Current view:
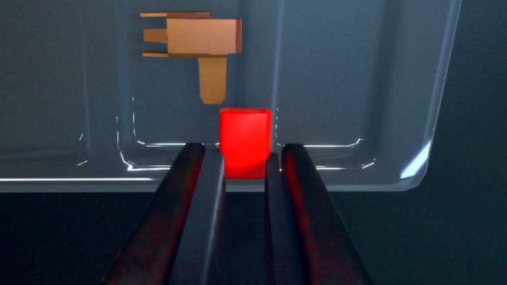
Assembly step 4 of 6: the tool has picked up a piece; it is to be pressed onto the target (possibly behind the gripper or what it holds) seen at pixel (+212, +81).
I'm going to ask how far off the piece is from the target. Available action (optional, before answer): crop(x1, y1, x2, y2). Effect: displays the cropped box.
crop(130, 25, 390, 285)
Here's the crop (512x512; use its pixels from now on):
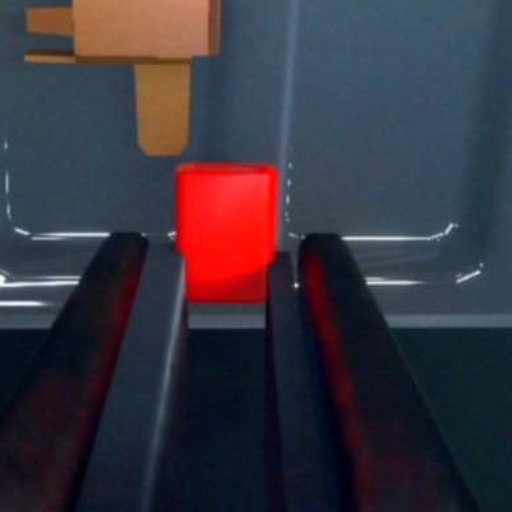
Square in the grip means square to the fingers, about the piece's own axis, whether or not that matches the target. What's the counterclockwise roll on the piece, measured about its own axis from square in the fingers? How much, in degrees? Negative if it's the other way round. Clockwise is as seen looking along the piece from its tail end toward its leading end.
-1
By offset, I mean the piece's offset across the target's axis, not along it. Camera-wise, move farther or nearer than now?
Nearer
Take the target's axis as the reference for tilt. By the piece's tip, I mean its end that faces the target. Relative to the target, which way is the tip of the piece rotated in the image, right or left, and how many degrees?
Right, 7 degrees
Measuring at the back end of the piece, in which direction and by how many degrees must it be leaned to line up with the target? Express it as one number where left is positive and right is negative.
-7°
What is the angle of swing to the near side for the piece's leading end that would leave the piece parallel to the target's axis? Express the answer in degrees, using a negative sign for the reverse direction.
+5
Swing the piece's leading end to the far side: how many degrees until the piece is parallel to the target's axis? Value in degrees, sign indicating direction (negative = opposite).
-5
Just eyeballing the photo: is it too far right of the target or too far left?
It's too far right.
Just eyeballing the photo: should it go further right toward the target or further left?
It should go further left.
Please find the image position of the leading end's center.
(225,225)
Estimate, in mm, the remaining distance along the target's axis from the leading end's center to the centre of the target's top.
Can't tell exactly from nearly end-on: probably 0 to 6 mm. A side view would help.
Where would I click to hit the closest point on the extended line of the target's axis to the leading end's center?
(165,121)
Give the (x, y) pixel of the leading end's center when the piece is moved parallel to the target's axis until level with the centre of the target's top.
(219,209)
